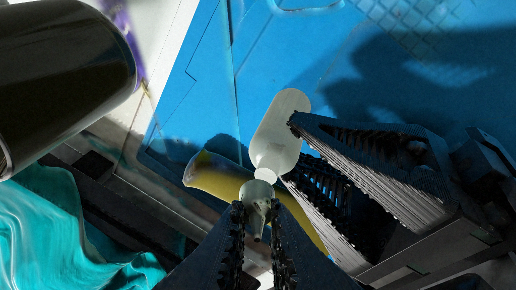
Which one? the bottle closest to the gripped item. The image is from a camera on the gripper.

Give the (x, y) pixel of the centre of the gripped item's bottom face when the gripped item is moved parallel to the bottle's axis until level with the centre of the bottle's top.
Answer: x=265, y=171
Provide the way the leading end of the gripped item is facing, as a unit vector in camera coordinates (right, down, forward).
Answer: [0.00, -0.48, 0.88]
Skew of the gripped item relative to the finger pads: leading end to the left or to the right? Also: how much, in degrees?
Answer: 0°
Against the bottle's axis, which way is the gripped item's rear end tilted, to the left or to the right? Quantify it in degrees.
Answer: 13° right
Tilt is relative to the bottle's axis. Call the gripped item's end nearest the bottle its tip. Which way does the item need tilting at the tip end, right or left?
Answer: Right
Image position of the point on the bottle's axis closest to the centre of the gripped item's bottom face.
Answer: x=257, y=198
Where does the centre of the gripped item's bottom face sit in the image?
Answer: x=257, y=193
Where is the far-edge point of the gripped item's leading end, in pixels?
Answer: x=252, y=206
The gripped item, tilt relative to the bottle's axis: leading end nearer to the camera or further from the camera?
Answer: further
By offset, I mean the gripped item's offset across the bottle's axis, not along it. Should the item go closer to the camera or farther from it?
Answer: Farther
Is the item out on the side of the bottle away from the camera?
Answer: No
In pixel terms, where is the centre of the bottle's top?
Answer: x=265, y=176
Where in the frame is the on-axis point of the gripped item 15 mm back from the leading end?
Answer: x=257, y=220
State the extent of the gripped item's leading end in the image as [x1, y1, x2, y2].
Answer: [239, 179, 274, 207]
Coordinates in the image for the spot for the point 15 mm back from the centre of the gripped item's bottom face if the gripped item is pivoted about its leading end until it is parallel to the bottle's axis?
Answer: x=245, y=222
